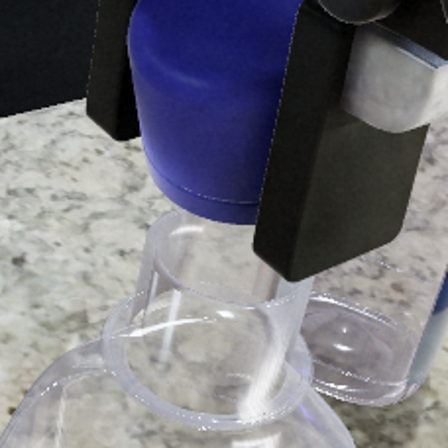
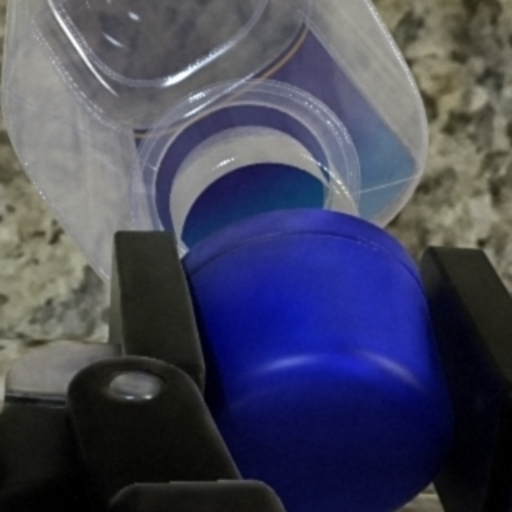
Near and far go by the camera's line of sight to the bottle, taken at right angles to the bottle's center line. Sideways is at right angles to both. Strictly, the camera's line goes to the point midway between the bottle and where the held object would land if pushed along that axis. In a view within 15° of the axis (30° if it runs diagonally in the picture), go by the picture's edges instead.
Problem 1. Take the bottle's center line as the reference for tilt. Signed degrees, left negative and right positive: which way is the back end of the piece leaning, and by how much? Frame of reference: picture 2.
-8°

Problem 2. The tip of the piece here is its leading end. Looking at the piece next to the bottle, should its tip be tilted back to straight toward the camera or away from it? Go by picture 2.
Its tip should be tilted back away from the camera.
